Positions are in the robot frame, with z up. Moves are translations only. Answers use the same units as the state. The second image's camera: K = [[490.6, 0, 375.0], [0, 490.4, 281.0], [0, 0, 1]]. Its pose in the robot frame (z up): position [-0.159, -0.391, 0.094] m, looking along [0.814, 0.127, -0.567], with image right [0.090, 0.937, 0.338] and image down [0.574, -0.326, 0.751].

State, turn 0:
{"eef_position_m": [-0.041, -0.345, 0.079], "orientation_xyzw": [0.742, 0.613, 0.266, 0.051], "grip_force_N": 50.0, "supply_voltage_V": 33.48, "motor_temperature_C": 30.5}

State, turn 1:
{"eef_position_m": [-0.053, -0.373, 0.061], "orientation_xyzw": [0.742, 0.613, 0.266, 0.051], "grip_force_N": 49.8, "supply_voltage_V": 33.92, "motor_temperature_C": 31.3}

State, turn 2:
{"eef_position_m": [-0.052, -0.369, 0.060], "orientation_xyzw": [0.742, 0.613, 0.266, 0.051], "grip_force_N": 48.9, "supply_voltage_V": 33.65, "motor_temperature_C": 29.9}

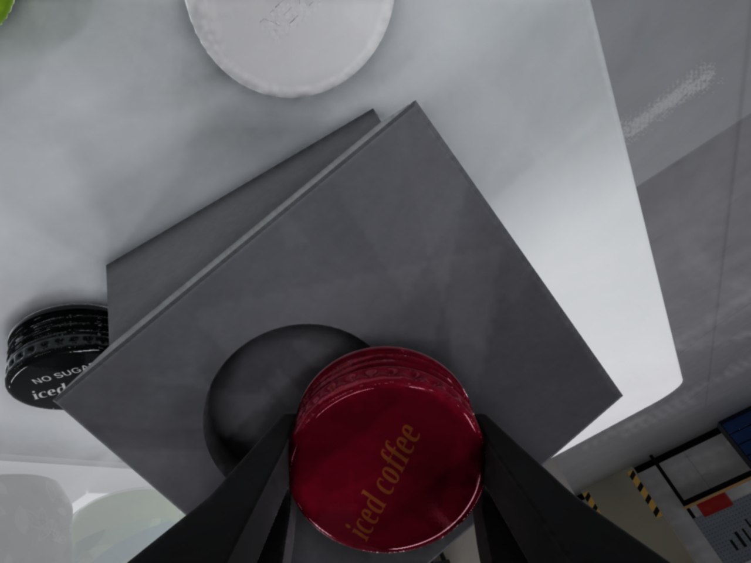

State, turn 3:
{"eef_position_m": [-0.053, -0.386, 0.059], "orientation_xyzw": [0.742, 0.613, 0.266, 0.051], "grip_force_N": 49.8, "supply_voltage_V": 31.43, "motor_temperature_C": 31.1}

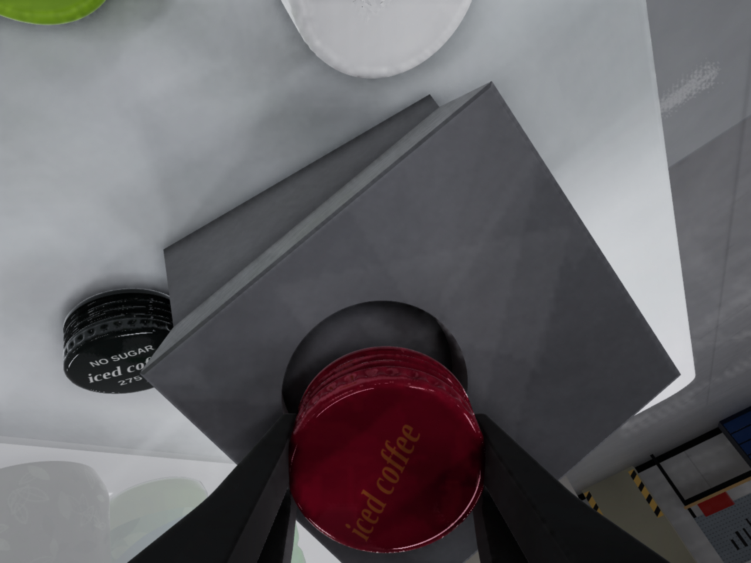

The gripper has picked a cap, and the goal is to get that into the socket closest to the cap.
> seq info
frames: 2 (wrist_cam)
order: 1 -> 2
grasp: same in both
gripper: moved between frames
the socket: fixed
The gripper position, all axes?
[-0.053, -0.386, 0.059]
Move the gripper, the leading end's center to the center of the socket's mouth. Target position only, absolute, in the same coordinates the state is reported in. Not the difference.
[-0.053, -0.385, 0.052]
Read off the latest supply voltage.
31.43 V
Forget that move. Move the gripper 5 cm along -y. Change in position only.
[0.000, -0.050, 0.000]
